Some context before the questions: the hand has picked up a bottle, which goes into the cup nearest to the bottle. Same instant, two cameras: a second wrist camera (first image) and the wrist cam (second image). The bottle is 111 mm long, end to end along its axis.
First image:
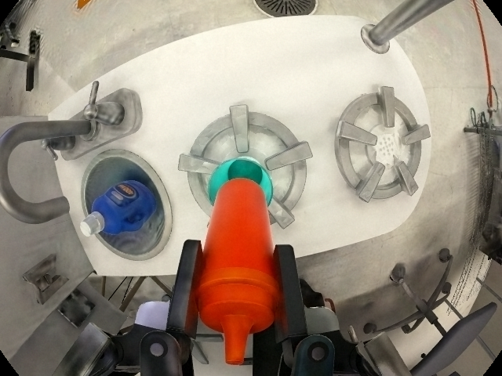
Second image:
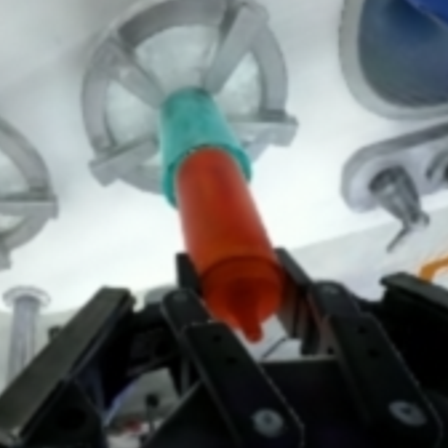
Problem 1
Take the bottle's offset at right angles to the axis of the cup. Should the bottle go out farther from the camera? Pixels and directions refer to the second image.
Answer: Yes
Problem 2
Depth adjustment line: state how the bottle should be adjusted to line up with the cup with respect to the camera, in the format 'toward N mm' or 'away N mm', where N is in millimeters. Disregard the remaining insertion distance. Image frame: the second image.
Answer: away 5.6 mm
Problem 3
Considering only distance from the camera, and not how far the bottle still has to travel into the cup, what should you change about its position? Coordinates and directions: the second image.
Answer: Move it farther from the camera
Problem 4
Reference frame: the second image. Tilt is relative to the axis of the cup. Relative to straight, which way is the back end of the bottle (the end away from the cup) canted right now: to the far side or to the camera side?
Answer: Camera side
